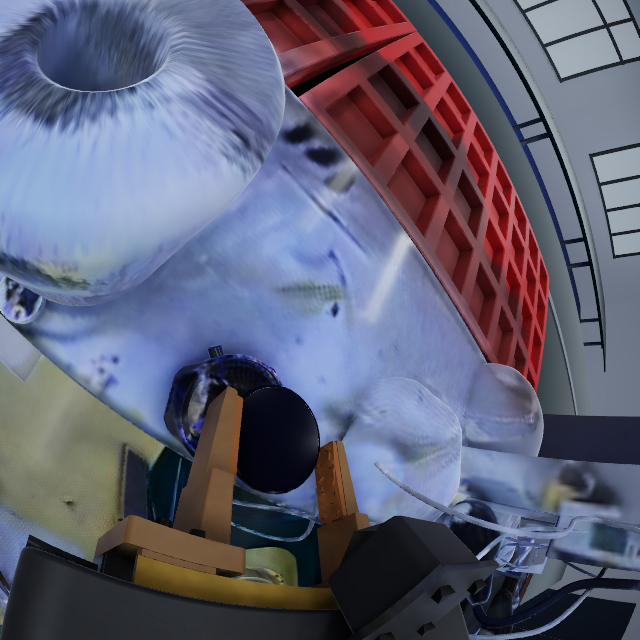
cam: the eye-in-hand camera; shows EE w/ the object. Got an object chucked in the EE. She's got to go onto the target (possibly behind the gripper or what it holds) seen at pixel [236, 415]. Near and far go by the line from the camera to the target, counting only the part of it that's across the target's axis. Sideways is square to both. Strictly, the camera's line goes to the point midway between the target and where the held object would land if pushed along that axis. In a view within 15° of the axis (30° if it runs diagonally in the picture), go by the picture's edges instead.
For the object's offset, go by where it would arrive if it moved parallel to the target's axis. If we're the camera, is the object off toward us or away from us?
away from us
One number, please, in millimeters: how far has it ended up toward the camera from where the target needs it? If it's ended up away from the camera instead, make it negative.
-15.8 mm
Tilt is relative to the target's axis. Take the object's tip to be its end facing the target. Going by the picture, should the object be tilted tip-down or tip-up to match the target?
tip-up
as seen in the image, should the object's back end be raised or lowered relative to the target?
it should be lowered.
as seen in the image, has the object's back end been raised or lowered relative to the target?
it's been raised.
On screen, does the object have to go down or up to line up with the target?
Up
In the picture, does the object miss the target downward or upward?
It misses downward in the picture.
